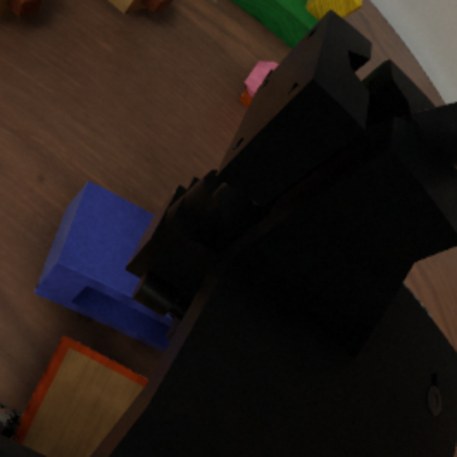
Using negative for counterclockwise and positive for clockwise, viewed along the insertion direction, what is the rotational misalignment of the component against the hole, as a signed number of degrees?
-10°
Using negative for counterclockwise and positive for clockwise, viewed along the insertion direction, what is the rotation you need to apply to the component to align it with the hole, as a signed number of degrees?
+10°
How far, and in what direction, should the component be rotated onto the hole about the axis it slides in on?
10 degrees clockwise
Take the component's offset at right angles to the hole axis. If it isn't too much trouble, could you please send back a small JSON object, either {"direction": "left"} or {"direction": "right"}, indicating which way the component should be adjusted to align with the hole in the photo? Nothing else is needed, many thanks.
{"direction": "right"}
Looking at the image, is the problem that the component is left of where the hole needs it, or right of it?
It's left of it.
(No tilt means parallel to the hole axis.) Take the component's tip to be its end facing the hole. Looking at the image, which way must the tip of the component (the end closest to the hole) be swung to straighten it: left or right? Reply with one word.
left
